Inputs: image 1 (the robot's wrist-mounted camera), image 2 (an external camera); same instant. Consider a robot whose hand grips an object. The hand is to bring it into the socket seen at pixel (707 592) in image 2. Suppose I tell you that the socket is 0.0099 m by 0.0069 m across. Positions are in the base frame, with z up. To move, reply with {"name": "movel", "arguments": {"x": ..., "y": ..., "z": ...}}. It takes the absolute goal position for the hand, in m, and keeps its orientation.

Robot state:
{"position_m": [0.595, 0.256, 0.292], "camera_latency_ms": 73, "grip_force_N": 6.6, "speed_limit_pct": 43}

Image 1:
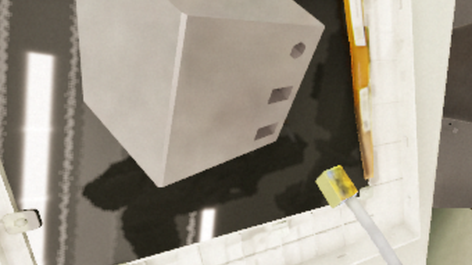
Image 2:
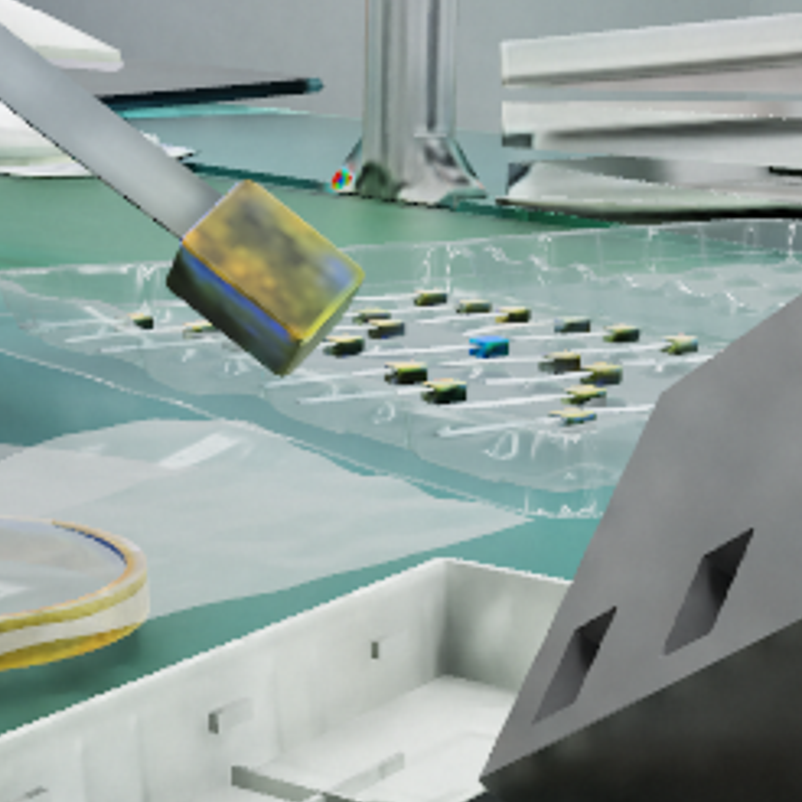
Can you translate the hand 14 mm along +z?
{"name": "movel", "arguments": {"x": 0.595, "y": 0.256, "z": 0.306}}
